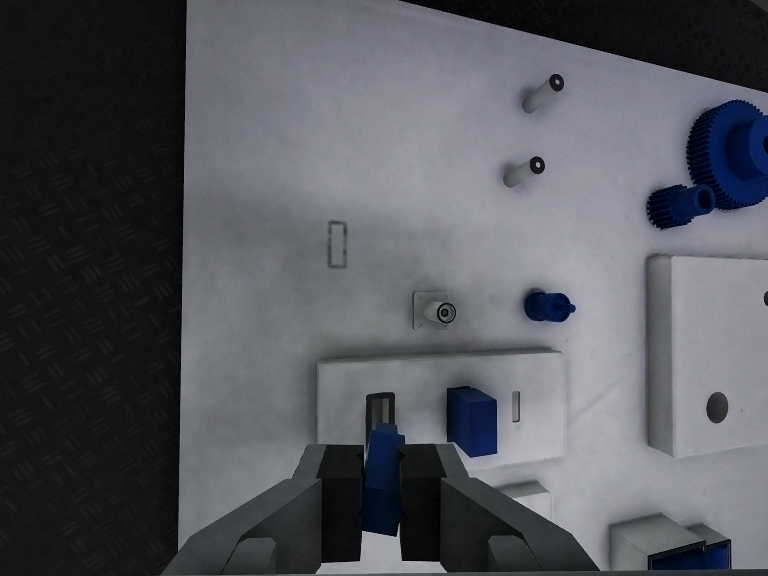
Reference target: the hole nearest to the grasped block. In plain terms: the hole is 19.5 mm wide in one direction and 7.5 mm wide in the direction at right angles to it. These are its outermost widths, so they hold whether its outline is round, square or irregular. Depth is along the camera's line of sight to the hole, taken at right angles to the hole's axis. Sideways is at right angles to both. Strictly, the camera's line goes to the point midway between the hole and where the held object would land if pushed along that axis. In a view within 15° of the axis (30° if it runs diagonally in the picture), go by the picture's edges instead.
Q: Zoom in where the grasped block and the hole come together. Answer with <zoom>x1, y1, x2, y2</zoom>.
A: <zoom>260, 300, 480, 520</zoom>
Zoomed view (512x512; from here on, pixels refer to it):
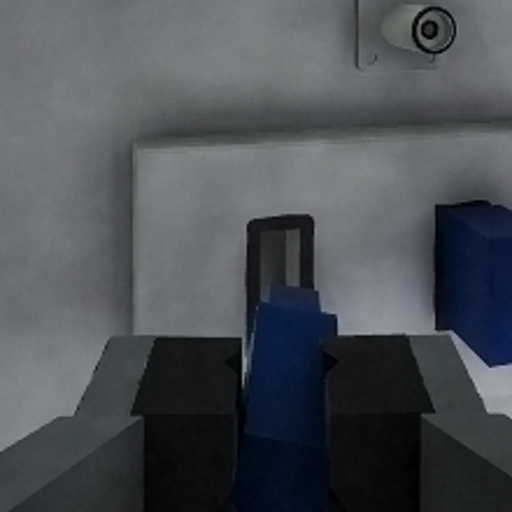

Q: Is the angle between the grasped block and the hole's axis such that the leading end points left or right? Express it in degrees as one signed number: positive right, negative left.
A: 12

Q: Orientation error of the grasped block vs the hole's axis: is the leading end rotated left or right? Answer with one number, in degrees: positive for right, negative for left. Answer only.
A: 12

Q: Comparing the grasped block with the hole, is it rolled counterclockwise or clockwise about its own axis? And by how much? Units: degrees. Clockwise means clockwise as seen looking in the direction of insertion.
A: 10° clockwise

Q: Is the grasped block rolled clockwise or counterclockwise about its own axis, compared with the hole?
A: clockwise

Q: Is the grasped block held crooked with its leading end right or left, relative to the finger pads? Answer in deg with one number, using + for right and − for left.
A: 1

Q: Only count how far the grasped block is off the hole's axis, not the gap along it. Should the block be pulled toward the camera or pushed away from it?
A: pushed

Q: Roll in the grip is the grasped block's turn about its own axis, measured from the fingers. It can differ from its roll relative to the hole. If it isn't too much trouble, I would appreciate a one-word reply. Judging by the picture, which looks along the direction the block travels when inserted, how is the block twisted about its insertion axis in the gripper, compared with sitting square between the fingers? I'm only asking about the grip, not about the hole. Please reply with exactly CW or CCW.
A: CW

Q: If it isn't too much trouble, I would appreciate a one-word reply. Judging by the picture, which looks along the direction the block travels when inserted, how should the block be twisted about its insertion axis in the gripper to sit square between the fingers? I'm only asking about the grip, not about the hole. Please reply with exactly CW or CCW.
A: CCW

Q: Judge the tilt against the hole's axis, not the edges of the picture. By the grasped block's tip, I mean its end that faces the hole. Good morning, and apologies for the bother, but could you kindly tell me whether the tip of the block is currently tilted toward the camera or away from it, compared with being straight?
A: Away

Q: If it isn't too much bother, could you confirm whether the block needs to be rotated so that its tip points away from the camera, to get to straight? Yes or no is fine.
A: No

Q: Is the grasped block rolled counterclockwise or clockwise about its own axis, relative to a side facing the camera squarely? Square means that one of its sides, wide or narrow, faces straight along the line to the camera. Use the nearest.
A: clockwise
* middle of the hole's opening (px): (280, 285)
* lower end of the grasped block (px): (282, 356)
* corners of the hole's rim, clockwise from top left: (259, 231), (301, 228), (300, 339), (259, 344)
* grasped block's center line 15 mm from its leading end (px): (281, 424)
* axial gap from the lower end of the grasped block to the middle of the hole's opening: 31.2 mm
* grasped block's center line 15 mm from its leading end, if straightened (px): (315, 423)
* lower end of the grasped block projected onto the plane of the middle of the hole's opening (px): (238, 265)
